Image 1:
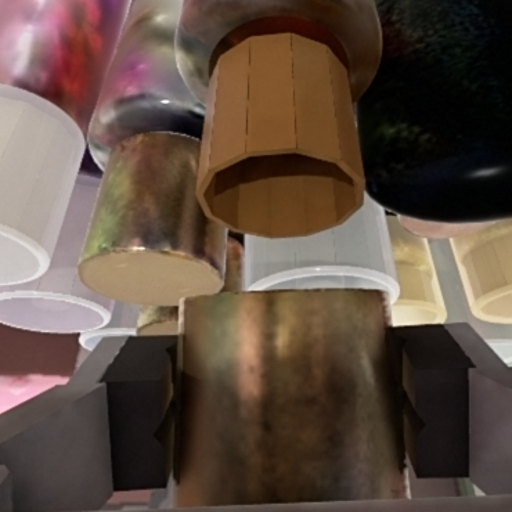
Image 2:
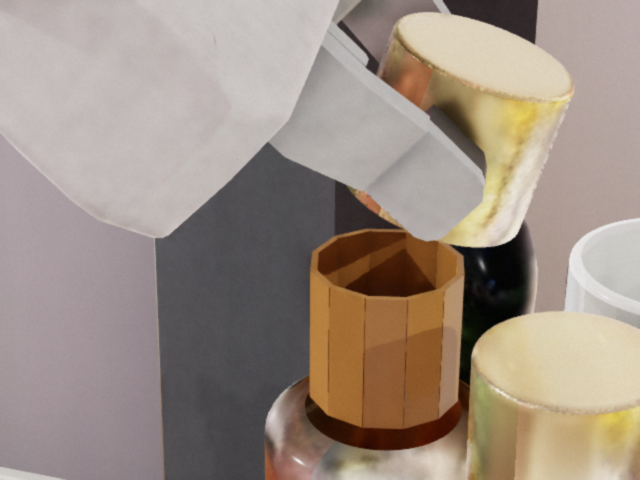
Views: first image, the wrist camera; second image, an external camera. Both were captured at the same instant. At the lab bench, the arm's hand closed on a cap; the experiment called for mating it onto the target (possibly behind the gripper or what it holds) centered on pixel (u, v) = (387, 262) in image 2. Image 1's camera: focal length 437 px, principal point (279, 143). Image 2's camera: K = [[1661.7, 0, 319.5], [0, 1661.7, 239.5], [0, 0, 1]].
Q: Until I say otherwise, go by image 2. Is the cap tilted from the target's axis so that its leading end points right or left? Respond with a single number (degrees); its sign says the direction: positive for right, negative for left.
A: -17
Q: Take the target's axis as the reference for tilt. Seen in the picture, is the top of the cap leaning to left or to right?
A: right
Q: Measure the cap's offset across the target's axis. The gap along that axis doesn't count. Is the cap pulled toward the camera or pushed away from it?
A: pulled
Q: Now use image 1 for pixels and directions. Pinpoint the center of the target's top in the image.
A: (281, 200)
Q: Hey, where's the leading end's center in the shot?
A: (284, 295)
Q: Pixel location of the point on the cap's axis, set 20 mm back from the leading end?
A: (288, 414)
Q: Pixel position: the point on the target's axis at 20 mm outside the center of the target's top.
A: (284, 299)
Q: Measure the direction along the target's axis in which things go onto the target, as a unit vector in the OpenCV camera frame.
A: [-0.02, -0.78, 0.63]
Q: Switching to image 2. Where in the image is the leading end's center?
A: (430, 197)
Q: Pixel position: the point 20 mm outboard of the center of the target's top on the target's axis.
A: (389, 178)
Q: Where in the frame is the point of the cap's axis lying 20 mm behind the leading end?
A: (461, 115)
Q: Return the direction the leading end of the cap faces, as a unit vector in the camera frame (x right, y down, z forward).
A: [-0.29, 0.84, 0.45]
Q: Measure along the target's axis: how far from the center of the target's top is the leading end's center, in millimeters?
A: 16 mm
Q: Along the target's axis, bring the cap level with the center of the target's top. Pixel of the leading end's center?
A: (427, 265)
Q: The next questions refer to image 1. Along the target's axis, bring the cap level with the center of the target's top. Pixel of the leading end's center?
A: (282, 221)
